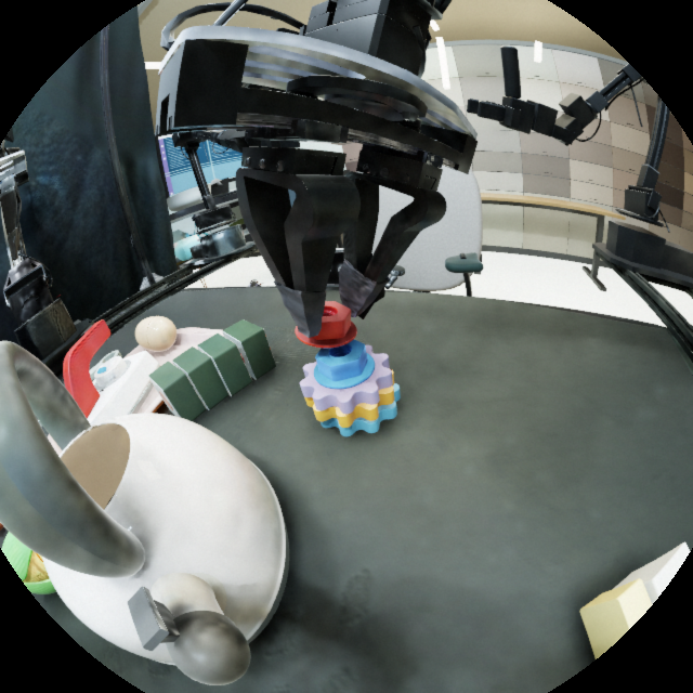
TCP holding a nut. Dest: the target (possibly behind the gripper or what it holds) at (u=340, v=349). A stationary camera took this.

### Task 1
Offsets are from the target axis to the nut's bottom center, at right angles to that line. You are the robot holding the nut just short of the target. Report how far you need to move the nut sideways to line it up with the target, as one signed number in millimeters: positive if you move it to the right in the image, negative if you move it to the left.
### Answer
+5.4 mm

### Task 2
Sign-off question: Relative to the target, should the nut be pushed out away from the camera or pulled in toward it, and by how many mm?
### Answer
In toward the camera, 12.7 mm

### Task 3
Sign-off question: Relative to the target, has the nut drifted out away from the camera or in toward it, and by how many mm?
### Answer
Out away from the camera, 12.7 mm

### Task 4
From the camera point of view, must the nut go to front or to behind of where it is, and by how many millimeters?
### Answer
To front, 12.7 mm

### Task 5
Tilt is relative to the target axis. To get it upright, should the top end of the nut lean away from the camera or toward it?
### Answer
away

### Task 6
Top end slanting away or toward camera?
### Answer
toward

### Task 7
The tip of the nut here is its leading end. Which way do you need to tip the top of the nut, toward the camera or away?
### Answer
away

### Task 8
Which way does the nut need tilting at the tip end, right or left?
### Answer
Right

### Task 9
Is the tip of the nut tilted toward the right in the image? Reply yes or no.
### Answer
no
